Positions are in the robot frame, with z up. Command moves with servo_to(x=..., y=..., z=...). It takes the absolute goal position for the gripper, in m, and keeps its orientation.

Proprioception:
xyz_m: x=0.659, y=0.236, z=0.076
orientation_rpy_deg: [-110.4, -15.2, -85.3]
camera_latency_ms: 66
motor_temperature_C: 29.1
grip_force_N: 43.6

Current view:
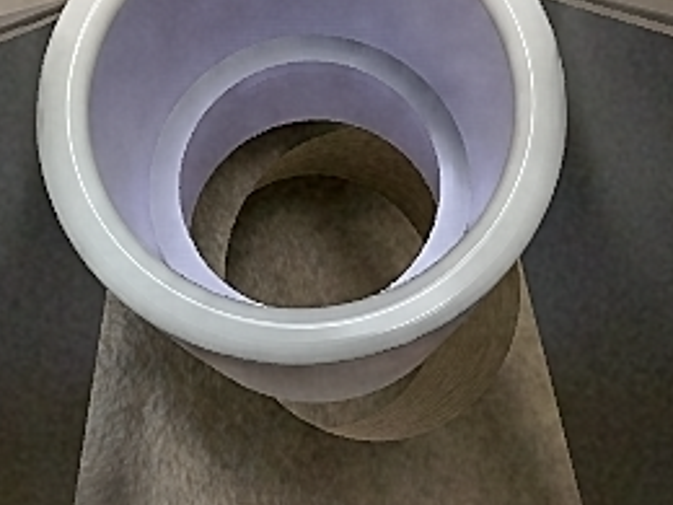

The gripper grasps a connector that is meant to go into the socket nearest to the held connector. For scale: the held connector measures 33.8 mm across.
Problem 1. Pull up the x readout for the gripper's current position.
0.659 m
